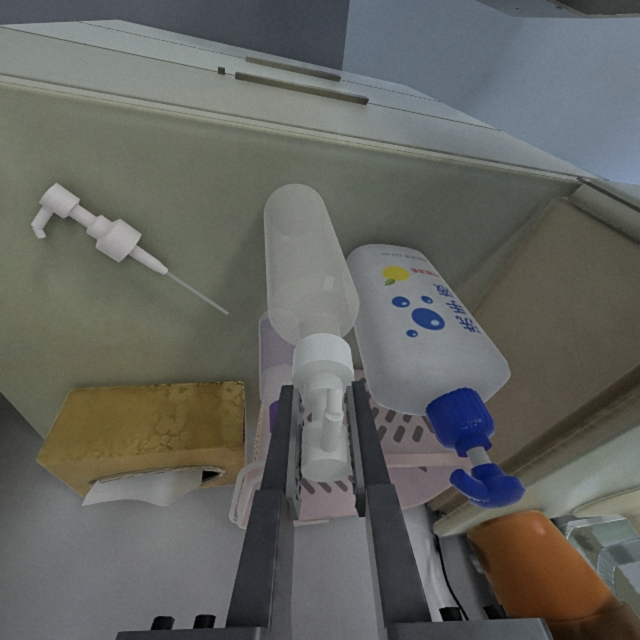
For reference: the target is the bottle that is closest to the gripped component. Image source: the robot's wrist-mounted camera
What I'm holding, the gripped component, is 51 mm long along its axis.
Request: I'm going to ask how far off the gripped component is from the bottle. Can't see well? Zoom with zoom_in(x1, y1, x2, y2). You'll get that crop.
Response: zoom_in(170, 260, 450, 540)
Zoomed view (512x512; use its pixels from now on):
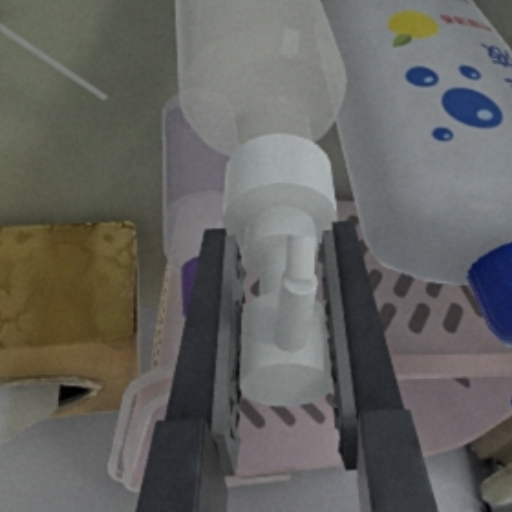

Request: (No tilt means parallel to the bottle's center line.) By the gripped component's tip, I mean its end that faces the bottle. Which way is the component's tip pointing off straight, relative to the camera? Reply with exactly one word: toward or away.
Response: away

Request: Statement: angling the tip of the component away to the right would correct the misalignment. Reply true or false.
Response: false

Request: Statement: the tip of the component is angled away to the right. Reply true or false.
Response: true

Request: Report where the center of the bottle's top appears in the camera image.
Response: [271, 127]

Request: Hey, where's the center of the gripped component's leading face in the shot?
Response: [278, 171]

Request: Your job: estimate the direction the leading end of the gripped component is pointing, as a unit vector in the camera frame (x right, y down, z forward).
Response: [-0.03, -0.60, 0.80]

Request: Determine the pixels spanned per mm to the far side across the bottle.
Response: 2.7

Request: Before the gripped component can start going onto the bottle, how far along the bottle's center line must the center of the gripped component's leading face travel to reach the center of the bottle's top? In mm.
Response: 14 mm
